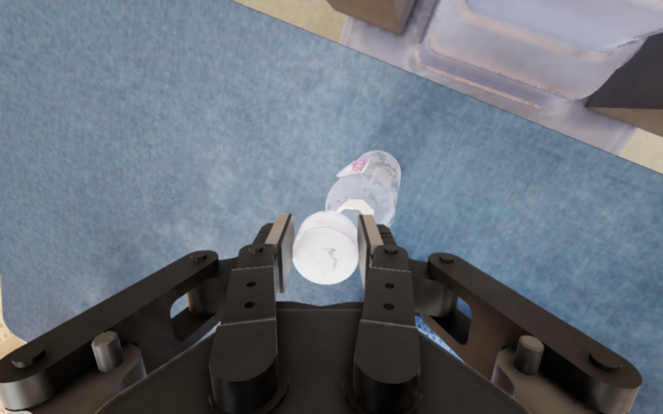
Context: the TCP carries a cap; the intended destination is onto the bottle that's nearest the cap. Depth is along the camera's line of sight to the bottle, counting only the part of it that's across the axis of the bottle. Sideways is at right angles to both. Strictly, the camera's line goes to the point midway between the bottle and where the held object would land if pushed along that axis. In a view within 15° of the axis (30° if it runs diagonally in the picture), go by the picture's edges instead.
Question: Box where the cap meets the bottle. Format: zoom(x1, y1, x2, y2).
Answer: zoom(260, 140, 410, 290)
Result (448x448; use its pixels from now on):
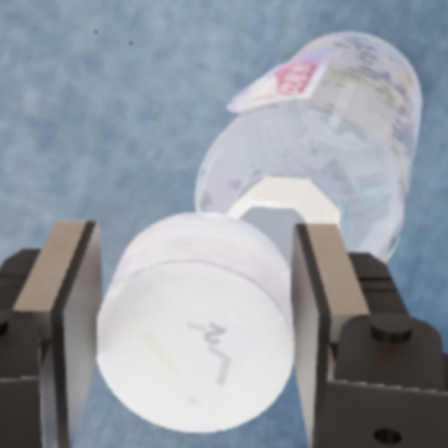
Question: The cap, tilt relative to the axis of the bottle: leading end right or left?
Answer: Left
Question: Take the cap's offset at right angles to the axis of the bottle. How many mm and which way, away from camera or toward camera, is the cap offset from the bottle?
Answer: 5 mm toward the camera.
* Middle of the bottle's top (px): [271, 255]
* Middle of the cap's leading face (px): [204, 291]
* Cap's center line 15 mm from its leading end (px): [196, 332]
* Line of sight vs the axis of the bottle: 23.8°
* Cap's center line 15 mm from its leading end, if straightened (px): [182, 326]
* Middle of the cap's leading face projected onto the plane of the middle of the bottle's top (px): [248, 220]
